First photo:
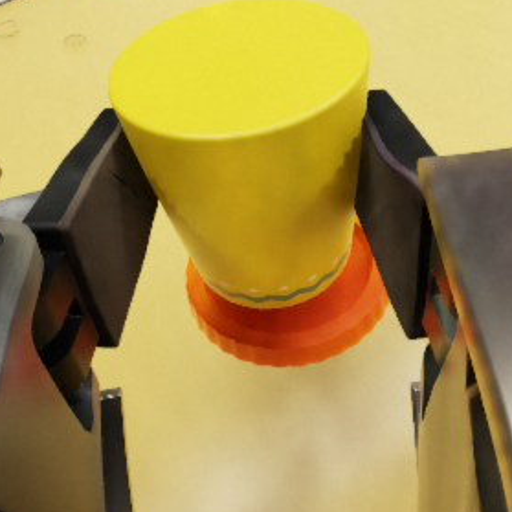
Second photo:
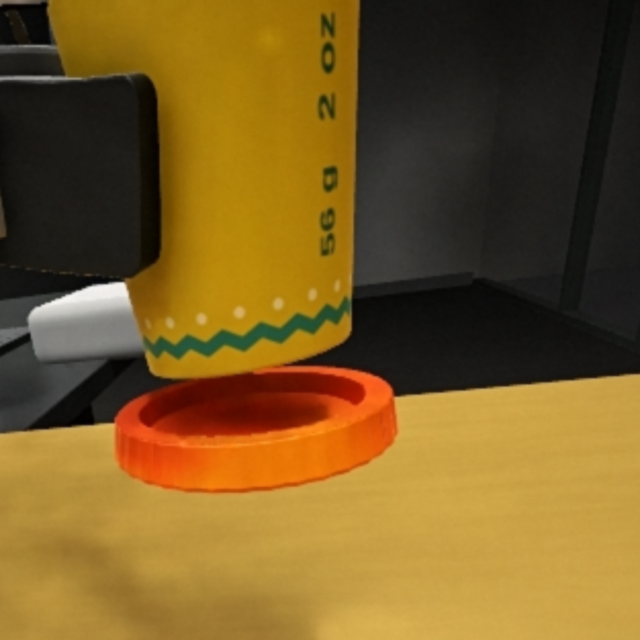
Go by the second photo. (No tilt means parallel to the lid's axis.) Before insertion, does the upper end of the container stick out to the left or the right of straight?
left
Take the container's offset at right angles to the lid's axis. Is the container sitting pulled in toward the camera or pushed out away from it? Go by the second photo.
Pushed out away from the camera, 2.2 mm.
